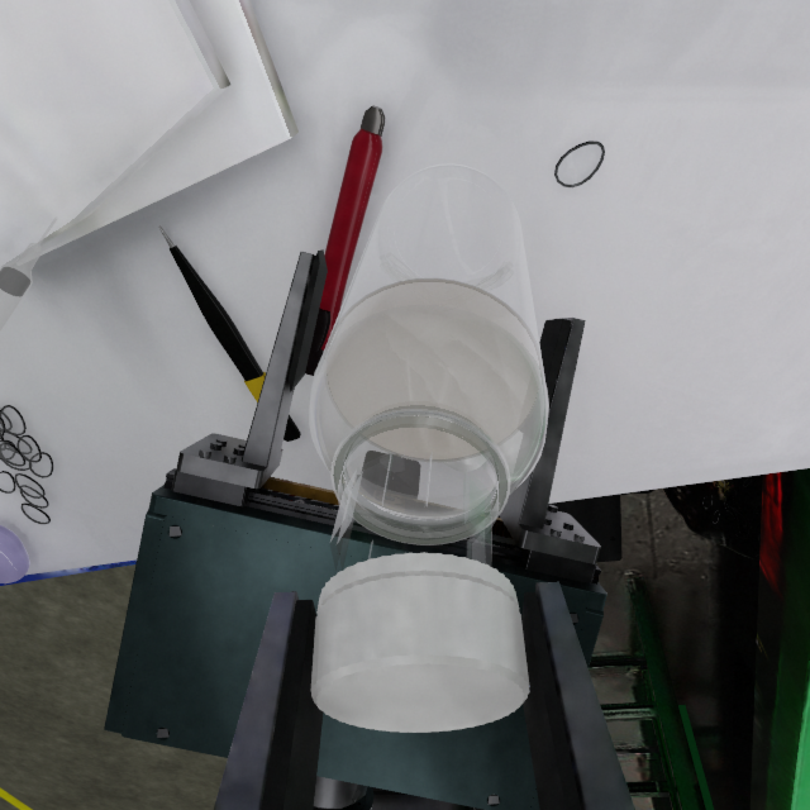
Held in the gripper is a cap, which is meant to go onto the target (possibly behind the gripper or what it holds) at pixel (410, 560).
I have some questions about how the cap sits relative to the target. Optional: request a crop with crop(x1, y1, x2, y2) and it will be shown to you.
crop(270, 430, 570, 730)
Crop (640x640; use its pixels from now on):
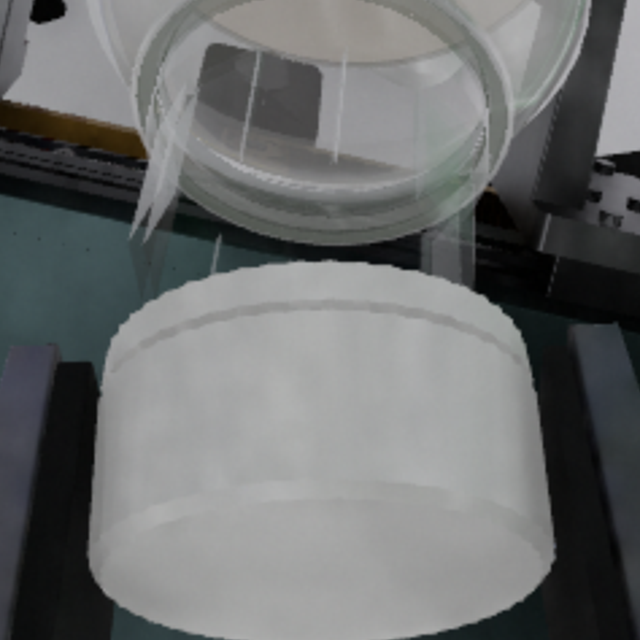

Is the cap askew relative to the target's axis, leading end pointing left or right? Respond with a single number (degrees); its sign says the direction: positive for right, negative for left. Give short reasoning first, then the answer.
Leading end at [316, 366]
10 mm back along its center line: [318, 476]
If it were straight, that would be at [306, 465]
The difference has a component of 13.7 px right
At about 11.65 px/mm, that's 13.7 / 11.65 = 1.2 mm
Its rear end leans asin(1.2 / 10) = 7° that way, so its leading end points left
Answer: -7

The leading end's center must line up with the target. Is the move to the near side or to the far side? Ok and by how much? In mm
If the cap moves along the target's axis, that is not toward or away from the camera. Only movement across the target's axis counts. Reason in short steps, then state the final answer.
Leading end at [316, 366], target at [301, 276]
Gap along the axis ≈ 6.8 mm
Pushed straight on, it lands at [321, 305]
Its miss has a component of 26.3 px to the far side
Scale that way ≈ 6.79 px/mm
Offset = 26.3 / 6.79 = 3.9 mm
Answer: Near side, 3.9 mm

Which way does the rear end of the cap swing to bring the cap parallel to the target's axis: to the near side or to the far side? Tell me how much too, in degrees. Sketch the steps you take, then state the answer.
Leading end at [316, 366]
10 mm back along its center line: [318, 476]
If it were straight, that would be at [306, 465]
The difference has a component of 11.5 px to the far side
At about 6.56 px/mm, that's 11.5 / 6.56 = 1.8 mm
Its rear end leans asin(1.8 / 10) = 10° that way, so its leading end points to the near side
Answer: Near side, 10°

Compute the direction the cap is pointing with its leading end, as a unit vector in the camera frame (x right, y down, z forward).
[-0.01, -0.73, 0.69]

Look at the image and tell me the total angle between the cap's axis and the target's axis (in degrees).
12°
